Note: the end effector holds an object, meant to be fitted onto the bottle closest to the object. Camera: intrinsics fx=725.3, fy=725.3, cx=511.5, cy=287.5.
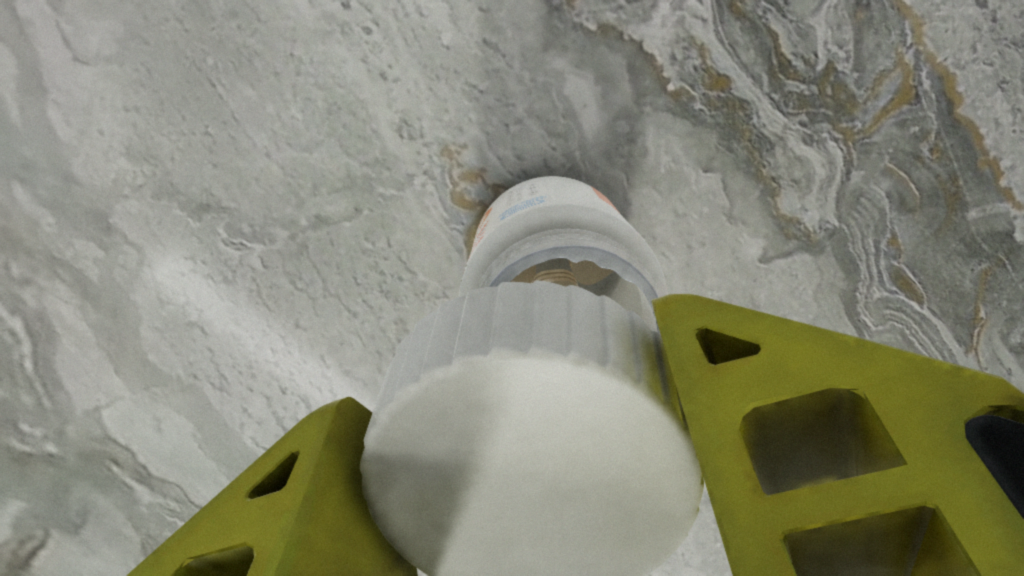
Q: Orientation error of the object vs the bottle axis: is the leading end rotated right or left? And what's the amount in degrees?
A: 5 degrees right
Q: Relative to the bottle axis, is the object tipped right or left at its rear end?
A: Left
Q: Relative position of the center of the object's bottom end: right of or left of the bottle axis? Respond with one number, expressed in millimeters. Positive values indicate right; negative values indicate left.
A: -7.0
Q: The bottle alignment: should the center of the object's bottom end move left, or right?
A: Right
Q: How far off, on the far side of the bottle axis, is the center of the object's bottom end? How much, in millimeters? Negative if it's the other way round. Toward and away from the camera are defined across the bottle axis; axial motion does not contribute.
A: -1.5
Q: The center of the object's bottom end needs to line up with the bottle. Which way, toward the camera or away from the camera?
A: Away
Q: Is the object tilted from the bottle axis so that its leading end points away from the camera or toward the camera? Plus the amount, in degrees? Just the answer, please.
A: 13 degrees toward
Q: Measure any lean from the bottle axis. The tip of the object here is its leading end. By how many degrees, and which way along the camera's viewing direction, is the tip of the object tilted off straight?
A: 13° toward the camera
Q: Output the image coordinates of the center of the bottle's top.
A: (570, 343)
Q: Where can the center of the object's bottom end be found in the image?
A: (533, 413)
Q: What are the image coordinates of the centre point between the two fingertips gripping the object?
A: (507, 369)
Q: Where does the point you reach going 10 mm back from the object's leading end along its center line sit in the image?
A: (530, 464)
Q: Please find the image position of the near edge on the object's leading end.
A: (509, 280)
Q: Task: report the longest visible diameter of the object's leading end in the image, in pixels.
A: 303
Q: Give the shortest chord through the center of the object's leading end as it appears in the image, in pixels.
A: 241
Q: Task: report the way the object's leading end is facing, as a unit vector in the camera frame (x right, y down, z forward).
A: [0.06, -0.48, 0.88]
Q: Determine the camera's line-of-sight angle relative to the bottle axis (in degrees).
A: 20
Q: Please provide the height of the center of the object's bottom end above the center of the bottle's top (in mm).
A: 31.0
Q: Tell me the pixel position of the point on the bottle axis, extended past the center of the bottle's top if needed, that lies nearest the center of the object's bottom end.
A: (585, 417)
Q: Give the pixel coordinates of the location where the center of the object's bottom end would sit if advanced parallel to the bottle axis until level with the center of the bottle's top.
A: (529, 340)
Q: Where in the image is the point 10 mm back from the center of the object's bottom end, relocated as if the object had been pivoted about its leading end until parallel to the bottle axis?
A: (535, 448)
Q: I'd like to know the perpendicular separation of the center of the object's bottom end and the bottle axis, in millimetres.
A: 7.2
